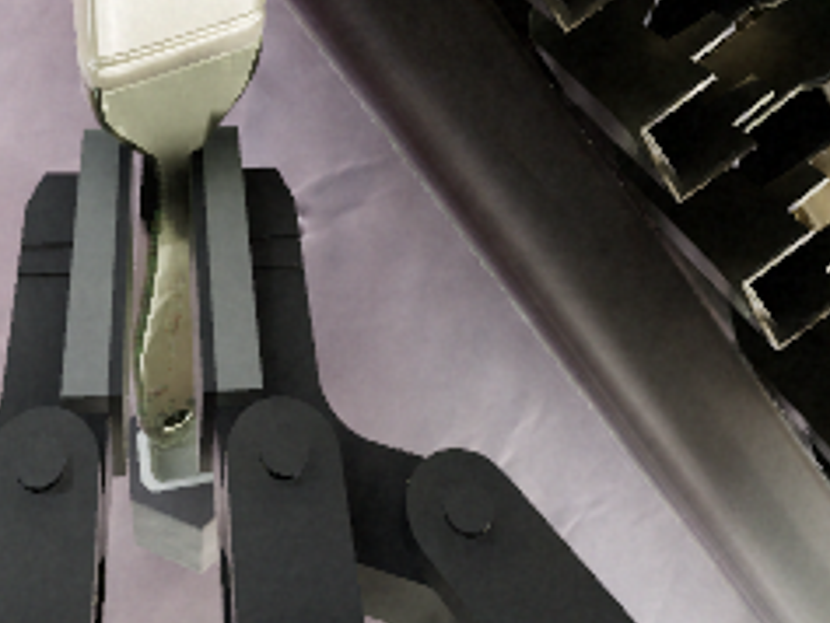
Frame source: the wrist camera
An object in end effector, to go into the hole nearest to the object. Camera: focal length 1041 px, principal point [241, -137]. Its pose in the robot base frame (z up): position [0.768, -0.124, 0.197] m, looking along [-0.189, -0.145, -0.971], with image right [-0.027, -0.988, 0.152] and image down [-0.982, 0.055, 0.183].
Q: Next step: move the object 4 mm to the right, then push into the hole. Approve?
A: Not yet. Roll the object 15° clockwise, as seen from its back end. Then make that move, and guide it straight in.
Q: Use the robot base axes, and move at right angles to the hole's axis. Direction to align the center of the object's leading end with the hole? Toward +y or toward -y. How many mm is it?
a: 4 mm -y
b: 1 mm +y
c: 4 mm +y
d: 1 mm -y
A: a
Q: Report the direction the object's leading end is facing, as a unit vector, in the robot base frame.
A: [-0.88, 0.00, -0.47]
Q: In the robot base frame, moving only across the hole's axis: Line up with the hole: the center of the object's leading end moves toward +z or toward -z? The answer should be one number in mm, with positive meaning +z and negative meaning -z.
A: 1
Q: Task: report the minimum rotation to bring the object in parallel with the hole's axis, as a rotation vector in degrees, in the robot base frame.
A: [-1, -1, 1]
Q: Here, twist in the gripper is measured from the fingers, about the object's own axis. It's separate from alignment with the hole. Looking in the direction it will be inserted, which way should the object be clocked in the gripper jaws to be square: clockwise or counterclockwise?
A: Clockwise
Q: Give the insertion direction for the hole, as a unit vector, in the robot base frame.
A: [-0.88, -0.02, -0.48]
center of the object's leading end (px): [168, 428]
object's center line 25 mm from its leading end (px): [169, 363]
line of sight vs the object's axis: 23°
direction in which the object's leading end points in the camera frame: [-0.04, 0.78, 0.62]
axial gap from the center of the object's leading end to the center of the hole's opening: 7 mm
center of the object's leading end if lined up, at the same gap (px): [191, 432]
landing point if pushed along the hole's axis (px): [169, 444]
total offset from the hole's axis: 4 mm
